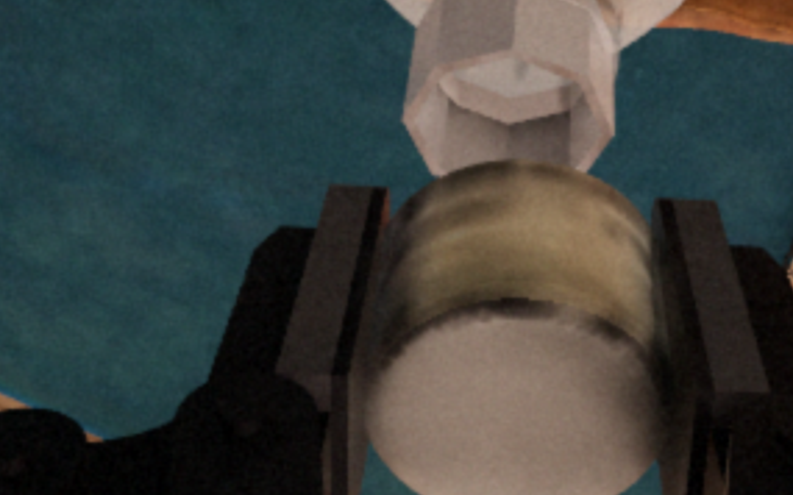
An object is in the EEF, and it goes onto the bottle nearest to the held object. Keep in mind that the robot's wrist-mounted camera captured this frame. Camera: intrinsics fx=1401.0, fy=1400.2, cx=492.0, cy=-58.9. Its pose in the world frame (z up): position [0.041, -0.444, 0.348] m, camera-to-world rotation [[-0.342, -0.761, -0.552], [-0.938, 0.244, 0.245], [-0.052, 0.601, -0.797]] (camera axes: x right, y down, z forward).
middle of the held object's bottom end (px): [518, 275]
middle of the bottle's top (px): [508, 127]
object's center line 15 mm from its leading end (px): [517, 373]
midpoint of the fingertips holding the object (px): [518, 293]
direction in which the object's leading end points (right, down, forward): [0.02, -0.46, 0.89]
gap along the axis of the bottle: 2.3 cm
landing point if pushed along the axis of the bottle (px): [524, 131]
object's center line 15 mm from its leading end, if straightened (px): [512, 389]
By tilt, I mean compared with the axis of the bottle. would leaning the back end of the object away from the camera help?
yes
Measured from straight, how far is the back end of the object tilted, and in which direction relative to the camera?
10°, toward the camera
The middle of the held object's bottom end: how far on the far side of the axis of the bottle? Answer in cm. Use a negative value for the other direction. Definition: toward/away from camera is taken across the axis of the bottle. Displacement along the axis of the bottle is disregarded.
0.1
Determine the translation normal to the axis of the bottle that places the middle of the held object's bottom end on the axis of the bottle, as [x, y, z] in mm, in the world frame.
[1.3, 1.8, 0.0]
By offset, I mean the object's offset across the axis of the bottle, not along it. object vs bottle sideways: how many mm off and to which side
2 mm, right
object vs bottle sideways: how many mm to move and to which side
2 mm, left
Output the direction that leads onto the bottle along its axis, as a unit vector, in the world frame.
[0.00, 0.00, -1.00]
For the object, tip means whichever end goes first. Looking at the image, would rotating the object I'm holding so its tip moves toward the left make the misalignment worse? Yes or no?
Yes
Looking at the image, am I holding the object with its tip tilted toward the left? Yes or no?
Yes
